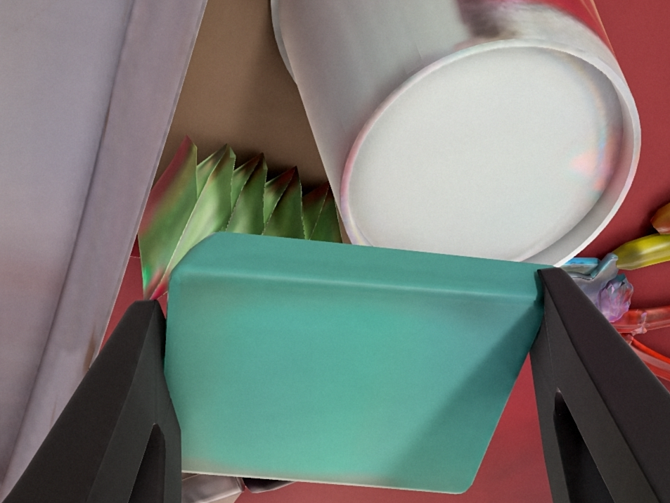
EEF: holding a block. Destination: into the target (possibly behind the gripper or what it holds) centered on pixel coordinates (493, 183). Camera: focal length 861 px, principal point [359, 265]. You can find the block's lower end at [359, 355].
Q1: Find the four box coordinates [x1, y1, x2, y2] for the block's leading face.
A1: [183, 224, 566, 453]
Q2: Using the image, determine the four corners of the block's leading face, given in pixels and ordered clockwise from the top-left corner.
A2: [198, 224], [566, 262], [481, 453], [183, 433]
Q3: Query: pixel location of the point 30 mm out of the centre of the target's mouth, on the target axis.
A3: [548, 303]
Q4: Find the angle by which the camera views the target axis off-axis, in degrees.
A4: 40°
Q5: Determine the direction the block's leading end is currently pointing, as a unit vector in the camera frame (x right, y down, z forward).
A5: [-0.05, -0.66, 0.75]
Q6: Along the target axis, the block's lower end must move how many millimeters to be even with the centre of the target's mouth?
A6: 35 mm
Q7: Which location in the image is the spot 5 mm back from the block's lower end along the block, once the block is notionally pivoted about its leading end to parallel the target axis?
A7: [365, 382]
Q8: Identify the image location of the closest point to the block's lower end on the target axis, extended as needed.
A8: [559, 327]
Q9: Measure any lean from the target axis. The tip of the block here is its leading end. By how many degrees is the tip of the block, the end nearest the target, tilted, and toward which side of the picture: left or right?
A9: 6° to the right
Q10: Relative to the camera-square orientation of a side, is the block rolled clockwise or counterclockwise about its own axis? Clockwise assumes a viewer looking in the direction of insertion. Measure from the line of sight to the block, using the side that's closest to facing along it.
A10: clockwise
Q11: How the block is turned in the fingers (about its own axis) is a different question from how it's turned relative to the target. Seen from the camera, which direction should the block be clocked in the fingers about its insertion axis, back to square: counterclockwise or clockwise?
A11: counterclockwise
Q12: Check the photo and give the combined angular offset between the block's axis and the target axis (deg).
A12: 6°
